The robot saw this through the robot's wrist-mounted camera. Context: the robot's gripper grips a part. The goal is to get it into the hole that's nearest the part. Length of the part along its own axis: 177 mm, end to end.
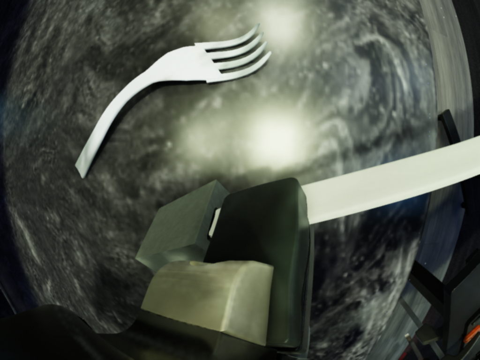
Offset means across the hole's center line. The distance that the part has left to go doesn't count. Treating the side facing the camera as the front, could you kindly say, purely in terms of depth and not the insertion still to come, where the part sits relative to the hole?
In front of it
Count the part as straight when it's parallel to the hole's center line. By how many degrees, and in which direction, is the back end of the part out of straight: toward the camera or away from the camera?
3°, away from the camera
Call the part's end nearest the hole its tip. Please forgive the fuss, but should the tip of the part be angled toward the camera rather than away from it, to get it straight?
No
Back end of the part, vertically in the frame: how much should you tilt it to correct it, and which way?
7°, up
